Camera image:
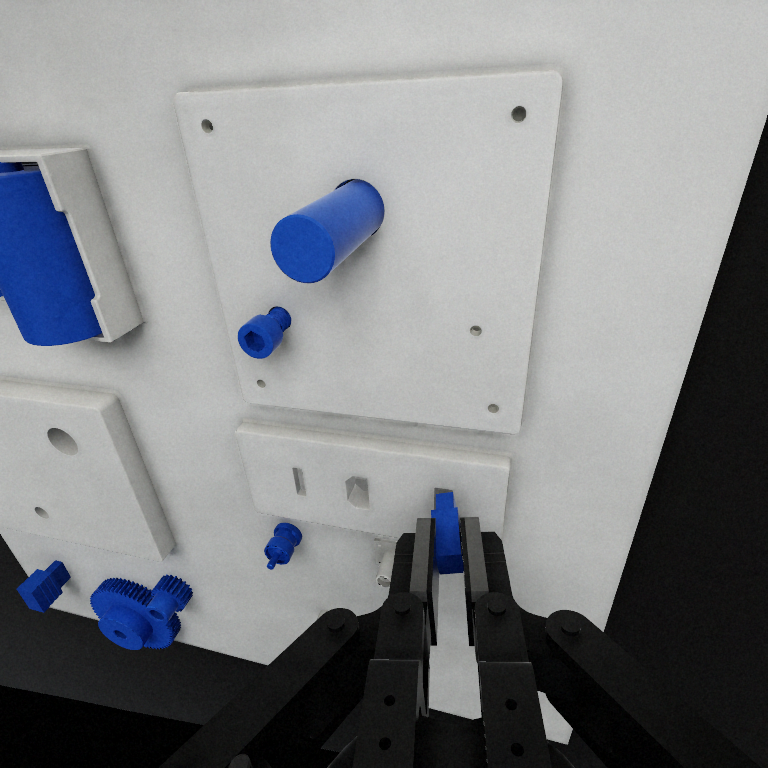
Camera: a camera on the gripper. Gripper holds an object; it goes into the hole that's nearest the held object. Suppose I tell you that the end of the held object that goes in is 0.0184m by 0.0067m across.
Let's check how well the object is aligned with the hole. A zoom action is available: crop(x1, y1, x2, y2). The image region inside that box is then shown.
crop(370, 450, 550, 630)
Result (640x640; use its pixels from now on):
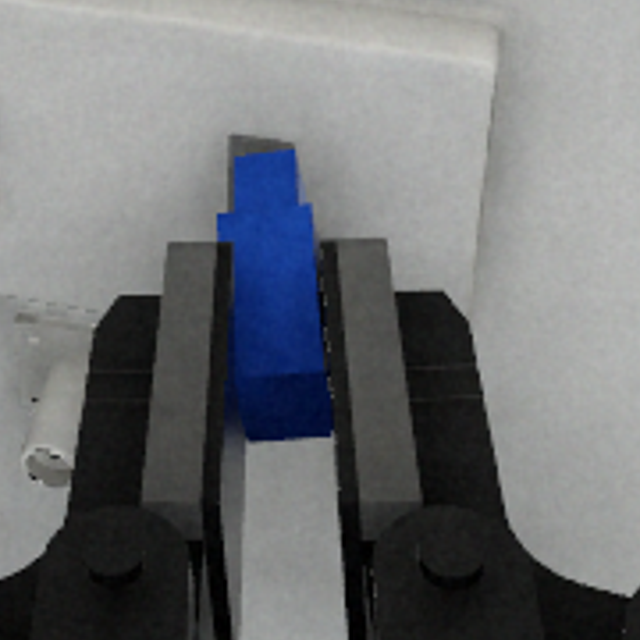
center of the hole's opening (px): (259, 200)
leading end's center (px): (279, 213)
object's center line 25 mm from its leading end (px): (285, 401)
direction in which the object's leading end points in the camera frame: [0.09, -0.52, 0.85]
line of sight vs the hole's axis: 46°
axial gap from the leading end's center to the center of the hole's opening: 7.2 mm
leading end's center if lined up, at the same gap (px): (249, 246)
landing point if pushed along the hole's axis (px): (288, 167)

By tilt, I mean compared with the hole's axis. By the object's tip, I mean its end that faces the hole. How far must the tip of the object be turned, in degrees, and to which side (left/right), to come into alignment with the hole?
10 degrees, right

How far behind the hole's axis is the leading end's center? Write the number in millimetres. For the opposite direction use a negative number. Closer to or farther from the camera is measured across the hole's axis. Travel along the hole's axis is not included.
-6.3

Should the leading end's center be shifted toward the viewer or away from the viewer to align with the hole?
away

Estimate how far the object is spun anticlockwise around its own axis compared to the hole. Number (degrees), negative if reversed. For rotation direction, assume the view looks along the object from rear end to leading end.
11

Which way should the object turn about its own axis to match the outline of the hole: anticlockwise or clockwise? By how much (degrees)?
clockwise, 11°

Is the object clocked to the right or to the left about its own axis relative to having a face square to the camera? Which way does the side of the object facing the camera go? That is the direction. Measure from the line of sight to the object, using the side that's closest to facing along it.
left

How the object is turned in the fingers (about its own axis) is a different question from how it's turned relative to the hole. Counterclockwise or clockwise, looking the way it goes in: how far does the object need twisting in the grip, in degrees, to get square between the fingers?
clockwise, 7 degrees

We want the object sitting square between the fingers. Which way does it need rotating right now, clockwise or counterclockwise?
It needs rotating clockwise, by 7°.
